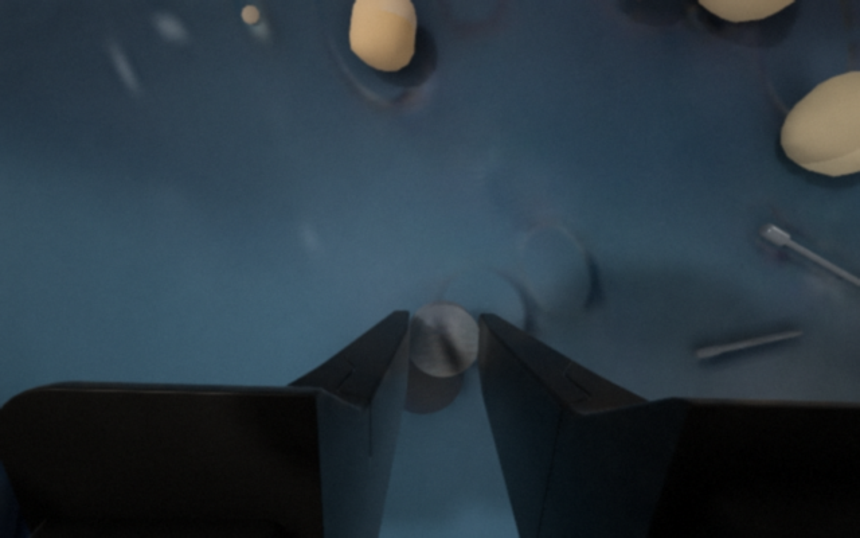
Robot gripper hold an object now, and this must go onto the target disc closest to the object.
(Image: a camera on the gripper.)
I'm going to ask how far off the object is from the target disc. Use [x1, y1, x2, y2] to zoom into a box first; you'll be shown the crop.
[310, 120, 630, 440]
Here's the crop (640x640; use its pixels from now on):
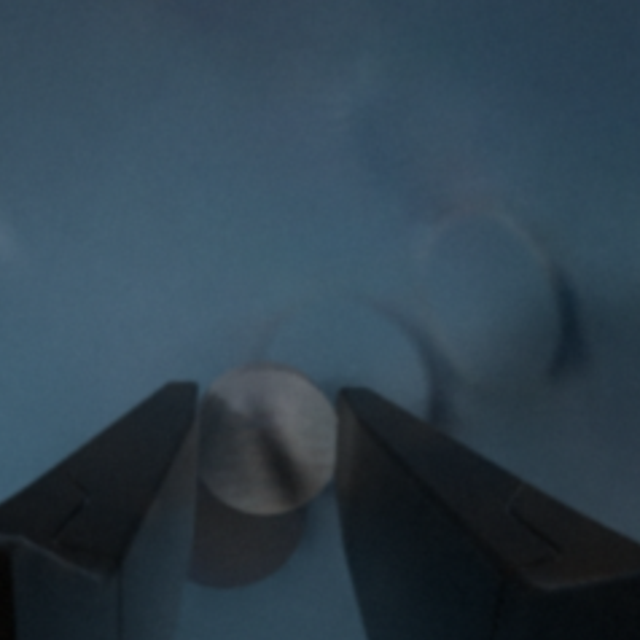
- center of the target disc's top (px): [225, 509]
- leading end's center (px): [263, 430]
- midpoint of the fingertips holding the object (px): [255, 421]
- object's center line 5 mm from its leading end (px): [266, 441]
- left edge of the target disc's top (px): [142, 517]
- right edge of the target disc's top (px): [308, 500]
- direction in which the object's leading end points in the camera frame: [-0.04, -0.12, 0.99]
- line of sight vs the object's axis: 17°
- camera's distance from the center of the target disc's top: 15.1 cm
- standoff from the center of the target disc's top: 30.2 mm
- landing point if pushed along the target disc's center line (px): [254, 388]
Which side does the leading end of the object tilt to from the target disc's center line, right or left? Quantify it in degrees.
0°
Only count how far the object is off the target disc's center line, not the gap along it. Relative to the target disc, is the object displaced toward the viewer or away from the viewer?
Toward the viewer
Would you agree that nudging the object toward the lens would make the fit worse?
Yes
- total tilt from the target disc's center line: 2°
